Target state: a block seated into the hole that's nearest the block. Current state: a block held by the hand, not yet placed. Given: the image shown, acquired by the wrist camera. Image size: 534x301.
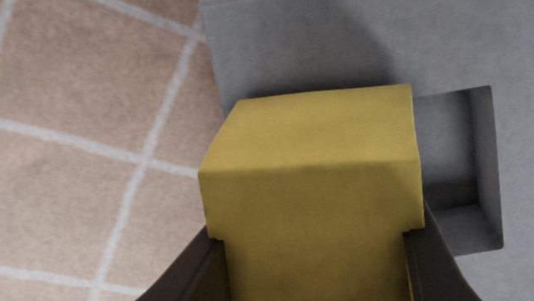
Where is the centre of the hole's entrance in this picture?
(407, 185)
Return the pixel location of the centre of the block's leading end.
(329, 171)
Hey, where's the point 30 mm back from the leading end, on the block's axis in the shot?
(322, 250)
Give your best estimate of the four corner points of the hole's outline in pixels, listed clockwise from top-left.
(301, 116), (491, 84), (507, 250), (332, 276)
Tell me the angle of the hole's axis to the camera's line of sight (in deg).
29°
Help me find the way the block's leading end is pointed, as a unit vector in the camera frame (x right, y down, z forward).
[0.13, -0.30, 0.95]
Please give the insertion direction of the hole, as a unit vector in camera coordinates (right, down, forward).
[0.04, -0.31, 0.95]
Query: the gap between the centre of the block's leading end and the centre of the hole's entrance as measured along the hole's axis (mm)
4.7 mm
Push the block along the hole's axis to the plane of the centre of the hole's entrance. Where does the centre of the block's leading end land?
(328, 161)
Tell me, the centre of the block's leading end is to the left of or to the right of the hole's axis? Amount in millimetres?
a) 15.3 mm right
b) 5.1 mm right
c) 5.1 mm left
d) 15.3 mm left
d
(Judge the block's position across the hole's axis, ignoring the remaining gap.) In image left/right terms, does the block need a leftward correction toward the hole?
No
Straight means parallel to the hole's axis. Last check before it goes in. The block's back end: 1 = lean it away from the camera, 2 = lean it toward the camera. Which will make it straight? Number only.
1
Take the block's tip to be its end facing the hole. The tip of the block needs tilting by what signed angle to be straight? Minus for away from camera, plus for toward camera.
+2°
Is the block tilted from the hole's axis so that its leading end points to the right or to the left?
right
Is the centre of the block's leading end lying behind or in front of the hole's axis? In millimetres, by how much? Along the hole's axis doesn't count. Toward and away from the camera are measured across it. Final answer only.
in front, 9.7 mm
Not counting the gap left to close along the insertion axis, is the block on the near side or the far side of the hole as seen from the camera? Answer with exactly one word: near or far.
near
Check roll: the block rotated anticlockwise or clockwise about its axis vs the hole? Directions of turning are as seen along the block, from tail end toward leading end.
clockwise
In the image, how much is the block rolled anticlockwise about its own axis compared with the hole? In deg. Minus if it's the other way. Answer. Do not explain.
-4
